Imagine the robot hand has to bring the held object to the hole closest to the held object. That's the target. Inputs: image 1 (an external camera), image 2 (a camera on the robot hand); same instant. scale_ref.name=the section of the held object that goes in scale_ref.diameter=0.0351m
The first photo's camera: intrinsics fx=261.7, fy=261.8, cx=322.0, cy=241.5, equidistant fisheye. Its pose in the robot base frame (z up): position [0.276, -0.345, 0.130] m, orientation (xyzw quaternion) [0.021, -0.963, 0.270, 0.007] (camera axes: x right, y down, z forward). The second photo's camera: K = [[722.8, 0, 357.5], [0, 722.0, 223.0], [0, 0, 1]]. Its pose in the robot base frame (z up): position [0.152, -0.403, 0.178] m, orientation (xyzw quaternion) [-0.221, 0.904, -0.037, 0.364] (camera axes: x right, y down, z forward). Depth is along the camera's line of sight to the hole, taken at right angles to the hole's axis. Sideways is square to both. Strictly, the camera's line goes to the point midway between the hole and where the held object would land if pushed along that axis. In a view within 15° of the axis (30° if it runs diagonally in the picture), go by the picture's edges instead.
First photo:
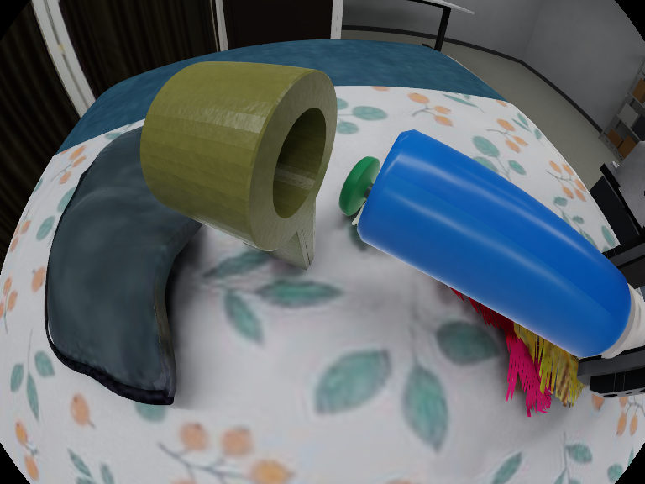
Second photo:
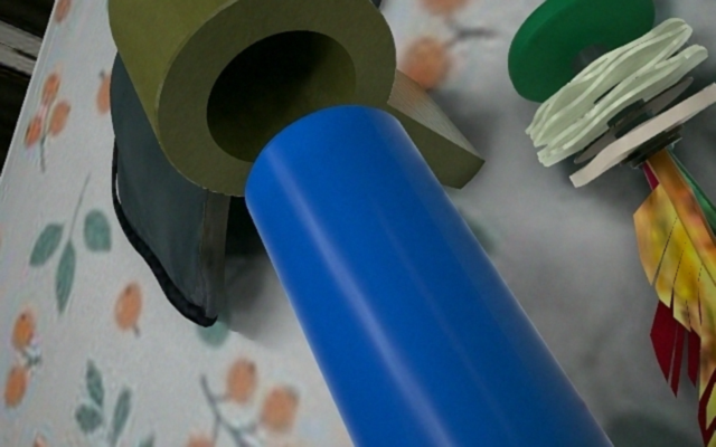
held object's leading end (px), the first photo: x=381, y=181
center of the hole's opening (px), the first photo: x=303, y=163
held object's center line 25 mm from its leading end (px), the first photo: x=458, y=221
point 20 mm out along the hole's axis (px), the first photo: x=365, y=183
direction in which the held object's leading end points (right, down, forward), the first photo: [-0.87, -0.45, 0.18]
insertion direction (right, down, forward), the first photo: [-0.92, -0.36, 0.19]
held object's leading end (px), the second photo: x=322, y=163
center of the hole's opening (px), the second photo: x=284, y=101
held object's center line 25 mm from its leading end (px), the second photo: x=375, y=259
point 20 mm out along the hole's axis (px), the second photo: x=319, y=156
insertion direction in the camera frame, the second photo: [-0.44, -0.68, 0.59]
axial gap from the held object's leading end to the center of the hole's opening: 24 mm
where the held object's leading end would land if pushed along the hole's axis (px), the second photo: x=278, y=94
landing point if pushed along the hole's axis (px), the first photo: x=304, y=156
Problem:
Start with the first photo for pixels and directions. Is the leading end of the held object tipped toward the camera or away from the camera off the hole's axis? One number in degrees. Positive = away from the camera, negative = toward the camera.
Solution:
1.4
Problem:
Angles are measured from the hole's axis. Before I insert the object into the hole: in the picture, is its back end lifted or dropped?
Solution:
Dropped
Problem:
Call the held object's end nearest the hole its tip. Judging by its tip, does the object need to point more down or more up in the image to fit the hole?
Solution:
down
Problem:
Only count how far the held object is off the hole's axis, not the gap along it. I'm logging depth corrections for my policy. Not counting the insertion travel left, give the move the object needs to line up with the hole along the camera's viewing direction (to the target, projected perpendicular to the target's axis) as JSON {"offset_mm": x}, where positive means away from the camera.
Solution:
{"offset_mm": 1}
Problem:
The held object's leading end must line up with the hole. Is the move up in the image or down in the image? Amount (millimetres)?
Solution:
2 mm down
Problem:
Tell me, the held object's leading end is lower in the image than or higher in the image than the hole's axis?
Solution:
higher
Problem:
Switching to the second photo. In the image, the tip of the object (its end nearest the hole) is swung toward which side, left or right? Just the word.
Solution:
right
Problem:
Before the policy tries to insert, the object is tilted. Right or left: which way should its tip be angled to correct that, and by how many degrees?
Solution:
Left, 3.3 degrees
